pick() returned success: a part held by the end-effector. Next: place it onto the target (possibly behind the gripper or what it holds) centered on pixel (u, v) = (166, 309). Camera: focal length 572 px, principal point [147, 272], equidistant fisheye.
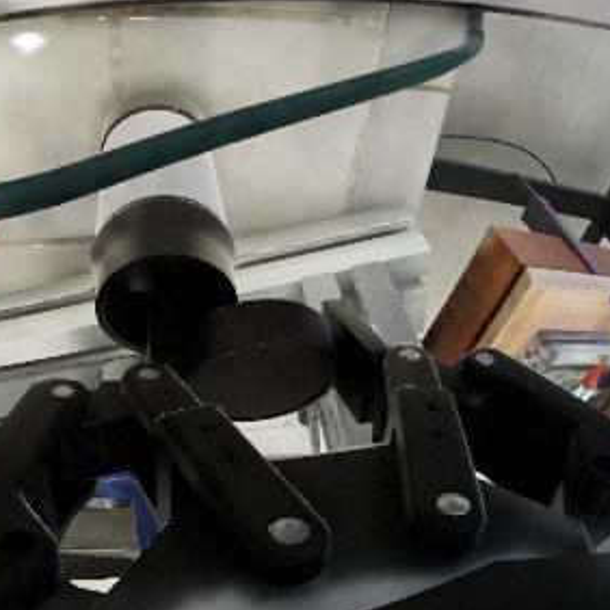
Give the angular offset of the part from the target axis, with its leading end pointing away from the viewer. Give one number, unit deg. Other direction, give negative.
-8
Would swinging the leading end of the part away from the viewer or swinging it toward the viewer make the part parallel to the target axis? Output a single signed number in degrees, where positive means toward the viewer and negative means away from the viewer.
-8
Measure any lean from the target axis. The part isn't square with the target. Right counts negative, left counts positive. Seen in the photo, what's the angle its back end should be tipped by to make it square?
-2°
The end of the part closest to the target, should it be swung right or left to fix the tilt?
It should be swung left.
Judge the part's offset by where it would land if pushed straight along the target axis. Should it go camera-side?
Yes.
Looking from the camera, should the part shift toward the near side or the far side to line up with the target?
Near side
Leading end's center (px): [253, 345]
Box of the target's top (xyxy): [95, 254, 238, 356]
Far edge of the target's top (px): [176, 355]
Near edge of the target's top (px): [154, 255]
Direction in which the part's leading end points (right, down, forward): [-0.02, -0.76, 0.65]
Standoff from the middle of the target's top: 6 mm
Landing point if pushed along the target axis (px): [250, 330]
